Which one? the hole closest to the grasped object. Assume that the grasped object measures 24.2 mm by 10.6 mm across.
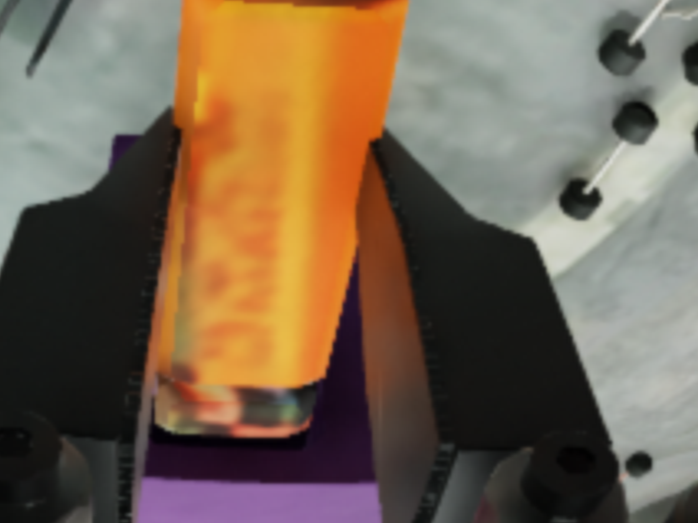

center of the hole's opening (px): [232, 408]
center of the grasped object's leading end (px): [230, 416]
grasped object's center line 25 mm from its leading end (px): [246, 316]
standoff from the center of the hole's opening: 2 mm
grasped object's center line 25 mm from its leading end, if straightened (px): [238, 332]
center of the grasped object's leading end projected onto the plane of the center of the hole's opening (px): [229, 420]
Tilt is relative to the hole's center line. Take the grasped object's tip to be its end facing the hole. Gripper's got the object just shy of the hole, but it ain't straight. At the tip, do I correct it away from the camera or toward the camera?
Away
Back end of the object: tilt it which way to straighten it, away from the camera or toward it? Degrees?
Toward the camera, 7°
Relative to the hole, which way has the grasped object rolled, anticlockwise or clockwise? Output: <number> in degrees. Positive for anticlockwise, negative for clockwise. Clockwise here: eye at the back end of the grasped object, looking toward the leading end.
2
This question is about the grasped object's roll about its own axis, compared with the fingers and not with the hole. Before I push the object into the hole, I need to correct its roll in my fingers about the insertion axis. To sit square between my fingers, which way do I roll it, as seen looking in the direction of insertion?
Clockwise
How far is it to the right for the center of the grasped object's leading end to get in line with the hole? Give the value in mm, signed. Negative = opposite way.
0
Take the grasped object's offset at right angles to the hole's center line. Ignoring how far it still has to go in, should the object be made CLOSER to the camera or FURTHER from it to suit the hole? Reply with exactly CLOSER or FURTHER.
FURTHER
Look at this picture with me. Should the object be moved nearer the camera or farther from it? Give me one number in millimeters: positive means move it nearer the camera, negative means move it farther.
-2 mm
